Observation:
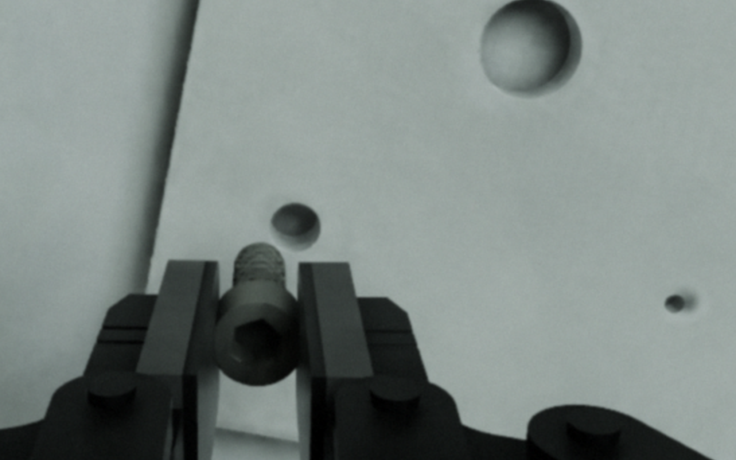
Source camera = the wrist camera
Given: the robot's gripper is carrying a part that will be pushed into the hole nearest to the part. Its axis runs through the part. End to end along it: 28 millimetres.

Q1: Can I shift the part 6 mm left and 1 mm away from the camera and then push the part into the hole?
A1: Not yet. That move goes the wrong way. Tilt the part's tail end 3° towards the camera, pivoting on its leading end. Shift the part 6 mm right and 1 mm away from the camera. Then guide it straight in.
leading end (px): (259, 266)
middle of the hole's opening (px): (294, 228)
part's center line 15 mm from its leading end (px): (258, 305)
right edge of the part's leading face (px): (285, 265)
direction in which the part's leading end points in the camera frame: [0.02, -0.28, 0.96]
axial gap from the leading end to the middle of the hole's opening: 21 mm
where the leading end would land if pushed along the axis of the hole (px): (259, 226)
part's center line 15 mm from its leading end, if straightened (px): (259, 300)
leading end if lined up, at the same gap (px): (298, 268)
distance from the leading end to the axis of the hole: 6 mm
